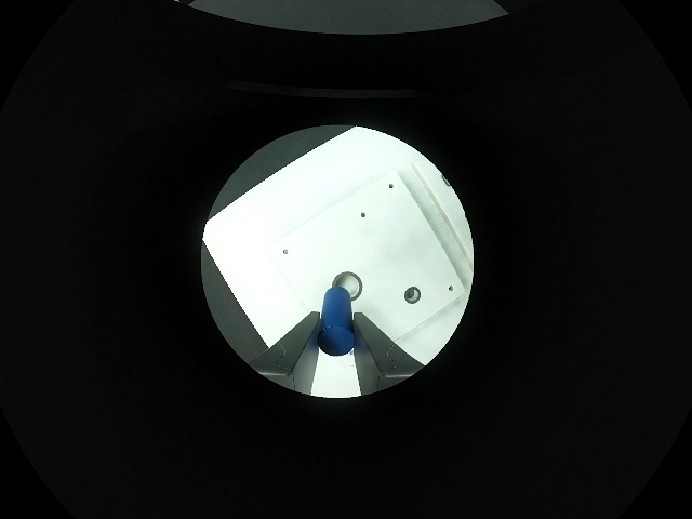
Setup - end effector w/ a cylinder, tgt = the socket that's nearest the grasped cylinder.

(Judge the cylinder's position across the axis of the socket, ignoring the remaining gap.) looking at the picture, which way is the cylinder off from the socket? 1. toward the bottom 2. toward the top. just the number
1

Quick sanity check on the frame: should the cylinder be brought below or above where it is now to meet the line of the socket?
Above

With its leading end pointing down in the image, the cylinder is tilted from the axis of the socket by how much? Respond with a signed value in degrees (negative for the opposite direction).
-11

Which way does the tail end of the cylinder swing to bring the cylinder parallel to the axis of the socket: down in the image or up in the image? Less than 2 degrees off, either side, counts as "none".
up

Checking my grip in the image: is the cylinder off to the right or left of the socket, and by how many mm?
Left, 6.9 mm
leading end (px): (337, 298)
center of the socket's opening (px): (347, 286)
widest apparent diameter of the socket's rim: 24 px
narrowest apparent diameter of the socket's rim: 23 px
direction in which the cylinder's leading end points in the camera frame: [-0.02, -0.23, 0.97]
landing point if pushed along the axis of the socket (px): (337, 290)
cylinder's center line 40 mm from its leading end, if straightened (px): (336, 315)
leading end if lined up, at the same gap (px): (348, 294)
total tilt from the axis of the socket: 11 degrees
